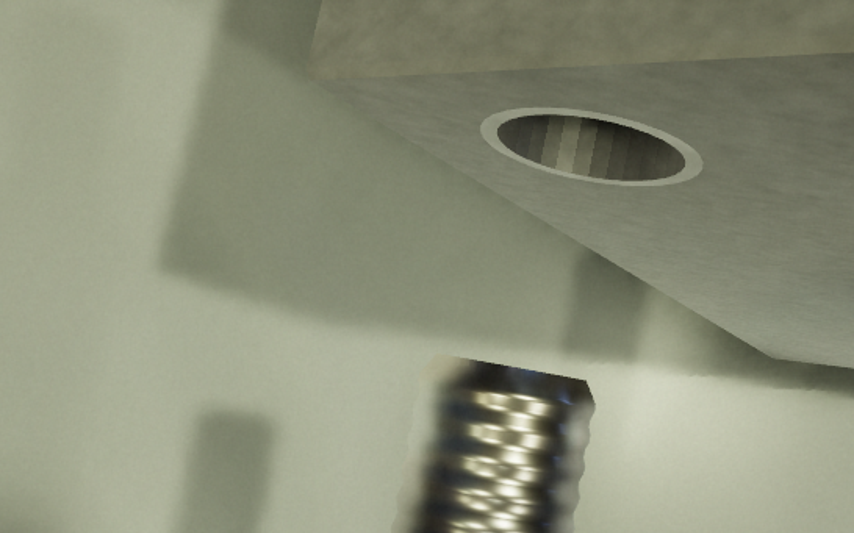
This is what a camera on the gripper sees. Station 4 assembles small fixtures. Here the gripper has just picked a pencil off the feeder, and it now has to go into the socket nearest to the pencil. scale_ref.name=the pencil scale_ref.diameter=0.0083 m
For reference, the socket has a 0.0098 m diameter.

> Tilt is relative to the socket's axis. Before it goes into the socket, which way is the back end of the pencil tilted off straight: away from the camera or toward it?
The back end is tilted 4.3° away from the camera.
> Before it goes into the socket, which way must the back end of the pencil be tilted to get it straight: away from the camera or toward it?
The back end must be tilted 4.3° toward the camera.
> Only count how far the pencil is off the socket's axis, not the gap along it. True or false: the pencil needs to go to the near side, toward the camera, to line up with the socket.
False
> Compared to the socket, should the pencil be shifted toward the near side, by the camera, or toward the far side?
Toward the far side, 4.0 mm.
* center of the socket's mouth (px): (589, 150)
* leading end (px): (511, 366)
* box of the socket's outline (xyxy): [497, 114, 685, 180]
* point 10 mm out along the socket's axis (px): (553, 337)
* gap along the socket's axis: 12.2 mm
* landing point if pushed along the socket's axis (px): (560, 118)
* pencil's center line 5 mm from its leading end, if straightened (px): (490, 473)
